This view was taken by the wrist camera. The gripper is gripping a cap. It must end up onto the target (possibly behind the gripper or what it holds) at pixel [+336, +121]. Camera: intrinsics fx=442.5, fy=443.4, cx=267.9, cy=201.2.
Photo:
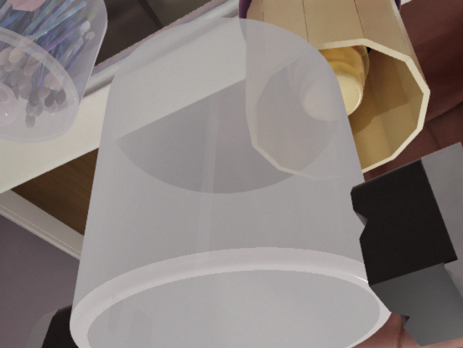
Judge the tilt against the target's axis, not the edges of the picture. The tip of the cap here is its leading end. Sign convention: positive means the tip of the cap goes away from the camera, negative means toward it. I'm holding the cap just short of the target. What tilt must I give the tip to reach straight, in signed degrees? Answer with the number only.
3
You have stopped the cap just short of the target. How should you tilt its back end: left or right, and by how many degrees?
Left, 4°
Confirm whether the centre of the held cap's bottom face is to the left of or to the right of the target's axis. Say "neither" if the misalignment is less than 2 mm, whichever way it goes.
Left
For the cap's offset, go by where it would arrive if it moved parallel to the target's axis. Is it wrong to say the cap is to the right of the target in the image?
Yes
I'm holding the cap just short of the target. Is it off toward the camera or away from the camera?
It's off toward the camera.
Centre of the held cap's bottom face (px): (228, 123)
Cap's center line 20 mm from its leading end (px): (233, 198)
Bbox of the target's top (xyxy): [246, 38, 428, 179]
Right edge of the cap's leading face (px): (341, 108)
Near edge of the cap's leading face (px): (206, 18)
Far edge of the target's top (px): (333, 180)
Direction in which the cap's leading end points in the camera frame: [-0.10, -0.81, 0.58]
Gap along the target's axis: 8.2 mm
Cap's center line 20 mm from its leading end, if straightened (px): (224, 196)
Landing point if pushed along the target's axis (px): (229, 98)
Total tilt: 5 deg
